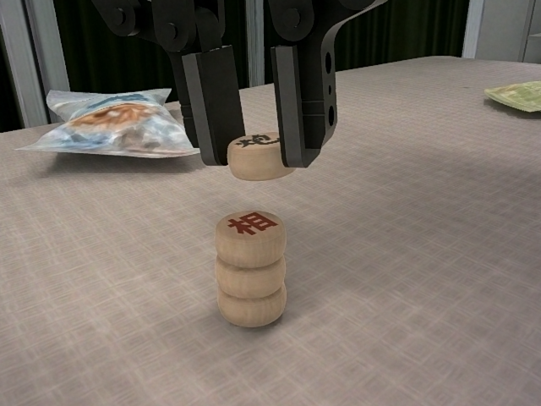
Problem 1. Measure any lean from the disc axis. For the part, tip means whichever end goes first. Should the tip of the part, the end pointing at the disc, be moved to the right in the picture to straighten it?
No
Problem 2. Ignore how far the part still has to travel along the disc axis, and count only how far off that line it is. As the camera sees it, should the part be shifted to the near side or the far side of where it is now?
the near side
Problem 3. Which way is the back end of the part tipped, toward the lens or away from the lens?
Away from the lens
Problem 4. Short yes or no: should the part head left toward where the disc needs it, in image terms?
Yes
